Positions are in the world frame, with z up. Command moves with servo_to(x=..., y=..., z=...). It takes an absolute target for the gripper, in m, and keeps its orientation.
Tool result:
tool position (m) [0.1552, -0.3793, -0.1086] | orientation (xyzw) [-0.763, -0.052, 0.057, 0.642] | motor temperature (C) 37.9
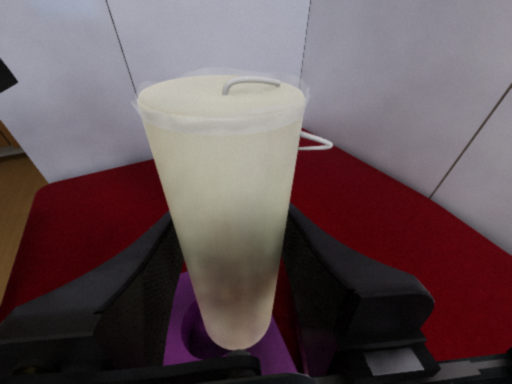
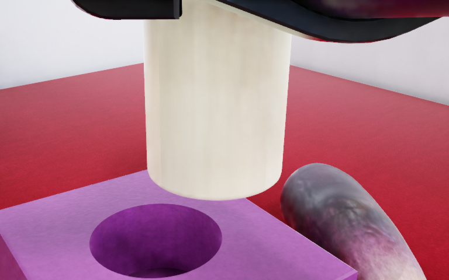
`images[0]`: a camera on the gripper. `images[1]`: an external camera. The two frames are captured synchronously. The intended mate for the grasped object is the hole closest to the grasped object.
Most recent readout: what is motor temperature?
37.9 C
